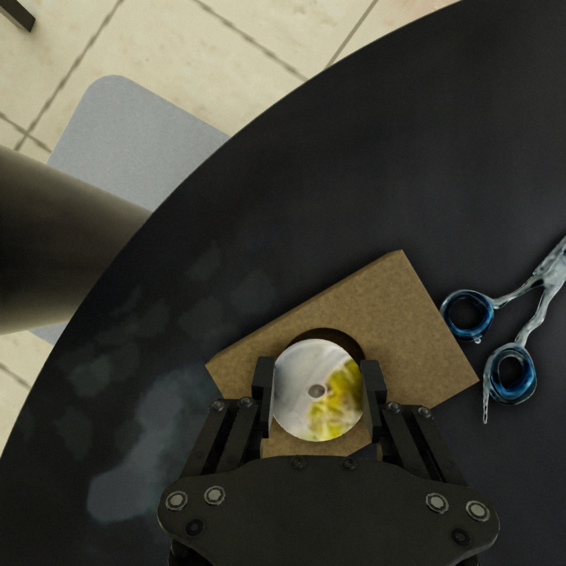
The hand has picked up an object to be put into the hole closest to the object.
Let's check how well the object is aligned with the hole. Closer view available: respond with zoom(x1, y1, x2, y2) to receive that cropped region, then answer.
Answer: zoom(220, 260, 440, 480)
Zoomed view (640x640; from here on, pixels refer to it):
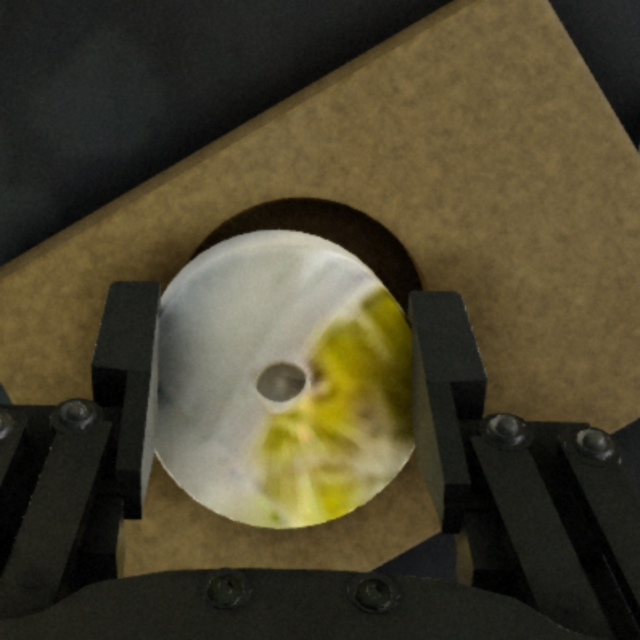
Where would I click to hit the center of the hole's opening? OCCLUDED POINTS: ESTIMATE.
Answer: (302, 330)
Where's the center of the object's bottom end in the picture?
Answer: (277, 359)
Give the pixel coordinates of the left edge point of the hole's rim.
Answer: (168, 329)
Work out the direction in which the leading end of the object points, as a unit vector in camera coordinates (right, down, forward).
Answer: [0.03, 0.00, 1.00]
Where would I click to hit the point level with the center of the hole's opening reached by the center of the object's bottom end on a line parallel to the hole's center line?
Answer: (276, 358)
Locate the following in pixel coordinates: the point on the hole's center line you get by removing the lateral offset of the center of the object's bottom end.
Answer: (303, 331)
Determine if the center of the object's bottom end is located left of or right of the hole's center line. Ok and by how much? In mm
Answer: 4.1 mm left
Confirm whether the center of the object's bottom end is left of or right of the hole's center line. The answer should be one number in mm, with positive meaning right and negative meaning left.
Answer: -4.1
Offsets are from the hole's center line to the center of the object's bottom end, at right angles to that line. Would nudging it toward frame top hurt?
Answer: No
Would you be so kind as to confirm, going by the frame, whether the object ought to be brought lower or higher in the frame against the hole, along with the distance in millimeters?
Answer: Higher, 4.4 mm
